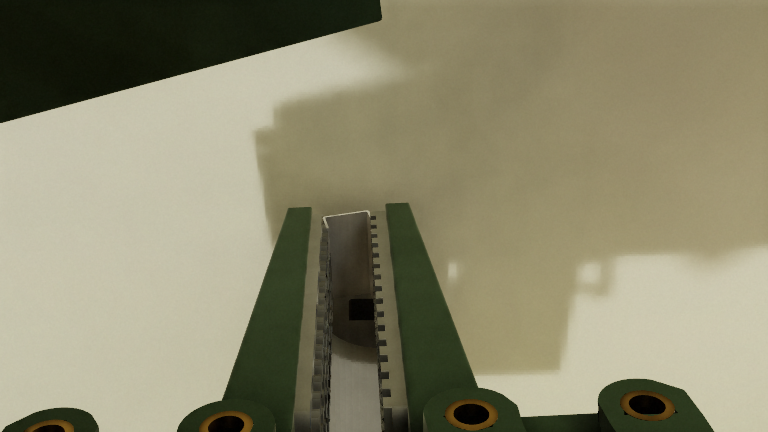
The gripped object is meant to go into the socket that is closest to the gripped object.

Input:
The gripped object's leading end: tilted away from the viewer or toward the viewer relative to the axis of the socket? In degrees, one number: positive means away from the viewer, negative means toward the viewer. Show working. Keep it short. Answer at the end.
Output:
If it were straight, the gripped object would be seen about 50° from end-on
It's seen about 55° from end-on
Its rear end leans 55 - 50 = 5° away from the viewer, so its leading end points toward the viewer
Final answer: -5

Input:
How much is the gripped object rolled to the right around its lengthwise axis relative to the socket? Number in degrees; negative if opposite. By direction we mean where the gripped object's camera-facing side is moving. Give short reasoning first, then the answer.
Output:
Across its leading end, its midline runs from (330,305) to (374,297)
Matched to the socket, that would run from (329,302) to (375,300)
So it's rolled about 12° to the right
Final answer: +12

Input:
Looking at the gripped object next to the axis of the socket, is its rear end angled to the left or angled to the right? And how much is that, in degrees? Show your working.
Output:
Leading end at (352,301)
10 mm back along its center line: (350,260)
If it were straight, that would be at (352,262)
The difference has a component of 1.8 px to the left
At about 5.04 px/mm, that's 1.8 / 5.04 = 0.4 mm
Its rear end leans asin(0.4 / 10) = 2° that way, so its leading end points to the right
Final answer: 2° left

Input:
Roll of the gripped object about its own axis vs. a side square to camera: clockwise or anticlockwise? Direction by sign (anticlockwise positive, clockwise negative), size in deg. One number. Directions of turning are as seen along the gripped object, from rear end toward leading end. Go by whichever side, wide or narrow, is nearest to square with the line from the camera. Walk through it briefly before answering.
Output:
Across its leading end, its midline runs from (330,305) to (374,297)
Square to the camera, that would run from (329,302) to (375,300)
So it's rolled about 10° anticlockwise
Final answer: +10

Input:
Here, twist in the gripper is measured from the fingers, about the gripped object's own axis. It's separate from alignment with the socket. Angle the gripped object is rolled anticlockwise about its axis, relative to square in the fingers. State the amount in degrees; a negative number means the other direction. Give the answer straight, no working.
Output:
+11
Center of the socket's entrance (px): (376,309)
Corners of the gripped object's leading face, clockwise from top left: (327,298), (371,291), (377,304), (332,311)
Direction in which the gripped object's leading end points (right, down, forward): [0.03, 0.87, 0.50]
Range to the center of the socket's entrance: 18.3 cm
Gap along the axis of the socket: 1.7 mm
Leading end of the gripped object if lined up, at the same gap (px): (376,302)
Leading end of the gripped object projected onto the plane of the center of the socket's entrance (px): (352,307)
